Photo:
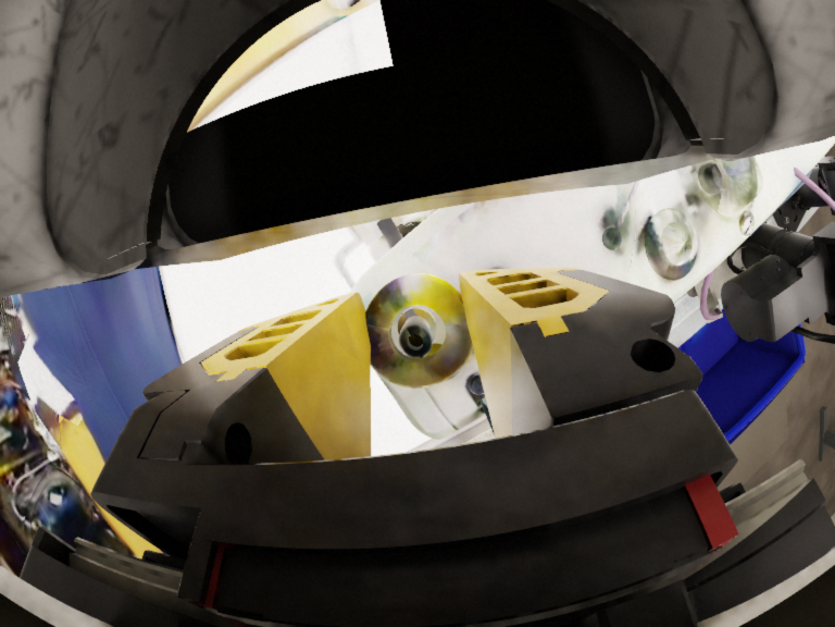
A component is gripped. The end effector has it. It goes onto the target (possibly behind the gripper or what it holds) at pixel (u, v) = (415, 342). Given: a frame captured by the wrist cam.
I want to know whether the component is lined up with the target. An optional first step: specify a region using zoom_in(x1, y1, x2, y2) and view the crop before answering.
zoom_in(330, 250, 500, 420)
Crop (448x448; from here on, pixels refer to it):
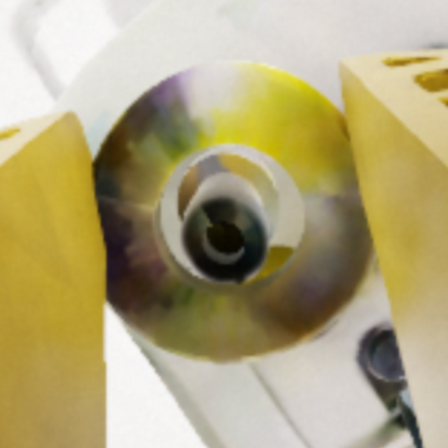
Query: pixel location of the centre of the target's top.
(224, 242)
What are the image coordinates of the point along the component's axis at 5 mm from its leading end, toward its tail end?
(226, 220)
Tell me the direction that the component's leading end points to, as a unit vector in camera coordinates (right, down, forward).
[0.05, -0.16, 0.99]
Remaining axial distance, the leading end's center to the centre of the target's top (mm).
Can't tell exactly when looking along the axis: probably 0 to 8 mm. A side view would settle it.
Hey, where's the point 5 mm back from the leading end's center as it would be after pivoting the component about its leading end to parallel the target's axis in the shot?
(227, 219)
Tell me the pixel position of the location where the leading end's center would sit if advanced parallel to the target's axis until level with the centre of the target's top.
(229, 208)
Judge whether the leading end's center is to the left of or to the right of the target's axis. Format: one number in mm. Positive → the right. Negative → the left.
0.5
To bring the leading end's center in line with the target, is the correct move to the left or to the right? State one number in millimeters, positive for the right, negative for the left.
-0.5
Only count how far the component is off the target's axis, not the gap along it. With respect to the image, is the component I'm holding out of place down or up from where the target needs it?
up
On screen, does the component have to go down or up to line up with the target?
Down
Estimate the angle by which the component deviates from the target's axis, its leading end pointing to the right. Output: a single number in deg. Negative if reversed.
1
